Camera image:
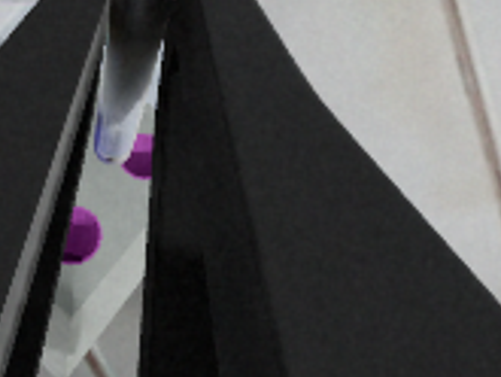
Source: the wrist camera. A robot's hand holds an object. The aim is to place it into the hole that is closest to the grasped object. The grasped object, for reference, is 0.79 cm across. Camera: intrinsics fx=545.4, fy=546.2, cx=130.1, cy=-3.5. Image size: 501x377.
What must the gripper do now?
Tilt the object's tail end 12 degrees away from the camera, pivoting on its leading end. Move the object 5.8 mm left and 5.6 mm towards the camera. Then slide it straight in.
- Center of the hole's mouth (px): x=72, y=234
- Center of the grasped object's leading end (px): x=112, y=146
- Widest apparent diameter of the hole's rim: 55 px
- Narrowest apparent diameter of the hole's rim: 53 px
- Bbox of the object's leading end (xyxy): [93, 128, 132, 165]
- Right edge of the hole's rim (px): x=99, y=238
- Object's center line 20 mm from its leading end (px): x=121, y=103
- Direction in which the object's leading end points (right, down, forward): [-0.10, 0.59, 0.80]
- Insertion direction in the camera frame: [-0.12, 0.74, 0.66]
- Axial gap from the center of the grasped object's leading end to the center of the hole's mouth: 28.5 mm
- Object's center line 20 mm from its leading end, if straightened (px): x=124, y=83
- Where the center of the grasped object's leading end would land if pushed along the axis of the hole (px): x=100, y=214
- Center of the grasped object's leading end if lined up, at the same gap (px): x=80, y=167
